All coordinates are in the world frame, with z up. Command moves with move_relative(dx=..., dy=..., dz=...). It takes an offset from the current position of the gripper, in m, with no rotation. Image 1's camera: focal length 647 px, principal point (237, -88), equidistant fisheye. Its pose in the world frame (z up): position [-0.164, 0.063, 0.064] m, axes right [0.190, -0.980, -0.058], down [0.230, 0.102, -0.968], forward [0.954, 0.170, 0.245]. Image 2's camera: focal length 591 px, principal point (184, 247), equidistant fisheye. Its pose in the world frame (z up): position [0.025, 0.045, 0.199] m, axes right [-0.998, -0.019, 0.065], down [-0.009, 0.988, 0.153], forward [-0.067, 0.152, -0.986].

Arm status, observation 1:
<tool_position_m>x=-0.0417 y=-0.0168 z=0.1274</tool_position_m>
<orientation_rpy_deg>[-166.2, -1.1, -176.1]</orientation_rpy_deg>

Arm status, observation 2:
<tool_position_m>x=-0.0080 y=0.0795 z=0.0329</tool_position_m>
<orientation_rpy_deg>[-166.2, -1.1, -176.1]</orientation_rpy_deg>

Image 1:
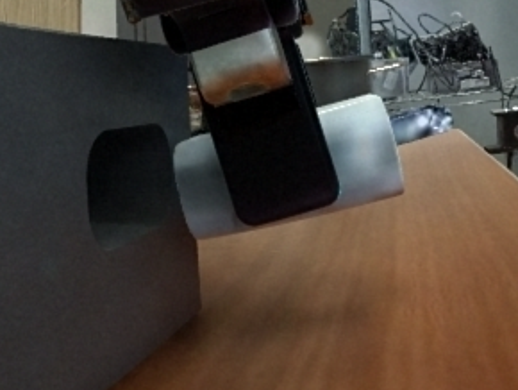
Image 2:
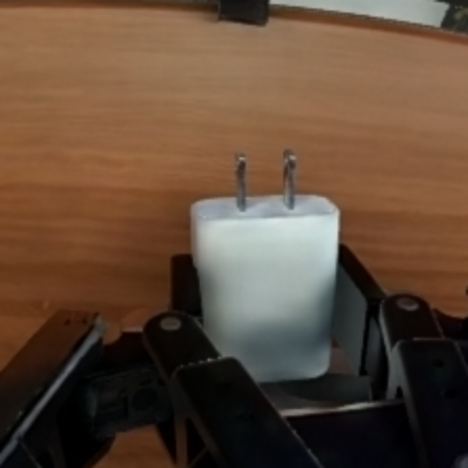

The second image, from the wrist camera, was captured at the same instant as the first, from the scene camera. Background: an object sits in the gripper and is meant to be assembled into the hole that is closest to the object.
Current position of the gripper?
x=-0.0080 y=0.0795 z=0.0329

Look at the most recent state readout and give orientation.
[-166.2, -1.1, -176.1]
